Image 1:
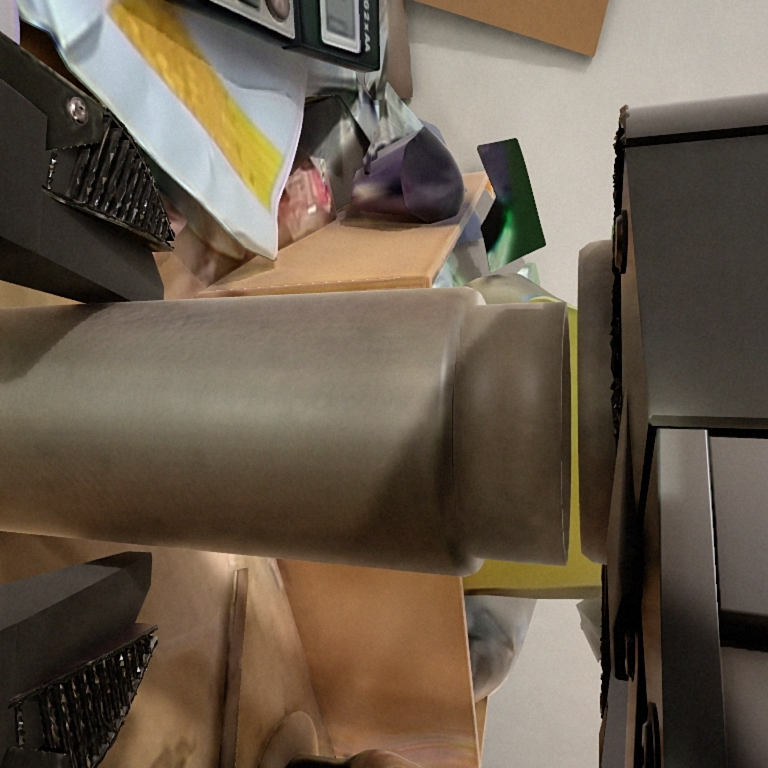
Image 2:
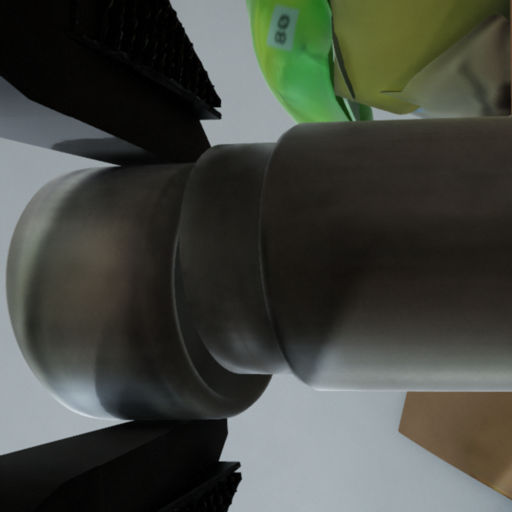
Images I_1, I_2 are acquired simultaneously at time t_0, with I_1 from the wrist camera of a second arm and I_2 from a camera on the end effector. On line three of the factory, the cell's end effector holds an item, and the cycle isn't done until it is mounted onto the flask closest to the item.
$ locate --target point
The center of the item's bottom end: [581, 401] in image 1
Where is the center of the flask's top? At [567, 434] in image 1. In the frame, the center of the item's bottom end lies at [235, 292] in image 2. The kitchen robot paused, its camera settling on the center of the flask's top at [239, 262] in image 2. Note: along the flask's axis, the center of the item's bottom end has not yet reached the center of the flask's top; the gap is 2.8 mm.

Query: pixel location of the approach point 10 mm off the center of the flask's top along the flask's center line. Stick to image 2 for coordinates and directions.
[200, 263]

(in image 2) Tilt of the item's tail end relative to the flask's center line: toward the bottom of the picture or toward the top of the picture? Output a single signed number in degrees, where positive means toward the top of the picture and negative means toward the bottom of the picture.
-0.2

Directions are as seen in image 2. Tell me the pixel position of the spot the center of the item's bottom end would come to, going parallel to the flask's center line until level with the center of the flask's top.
[246, 292]

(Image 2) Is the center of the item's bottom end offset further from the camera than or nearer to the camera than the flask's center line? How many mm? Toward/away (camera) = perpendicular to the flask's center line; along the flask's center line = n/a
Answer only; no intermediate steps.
3 mm further

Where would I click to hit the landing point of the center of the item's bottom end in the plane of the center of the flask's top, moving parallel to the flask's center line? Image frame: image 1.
[566, 400]

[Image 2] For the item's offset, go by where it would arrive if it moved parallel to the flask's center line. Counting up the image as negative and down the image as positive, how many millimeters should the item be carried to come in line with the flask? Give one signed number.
-7 mm

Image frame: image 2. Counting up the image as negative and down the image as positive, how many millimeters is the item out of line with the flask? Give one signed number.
+7 mm

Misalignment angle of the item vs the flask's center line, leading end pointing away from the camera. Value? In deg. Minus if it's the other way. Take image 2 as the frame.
-0.3

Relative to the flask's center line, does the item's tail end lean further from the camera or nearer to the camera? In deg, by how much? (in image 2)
0.3° further

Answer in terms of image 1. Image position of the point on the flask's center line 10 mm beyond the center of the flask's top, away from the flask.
[619, 435]

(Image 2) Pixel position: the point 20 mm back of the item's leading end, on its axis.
[159, 294]

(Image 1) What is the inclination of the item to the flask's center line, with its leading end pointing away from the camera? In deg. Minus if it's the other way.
0.0
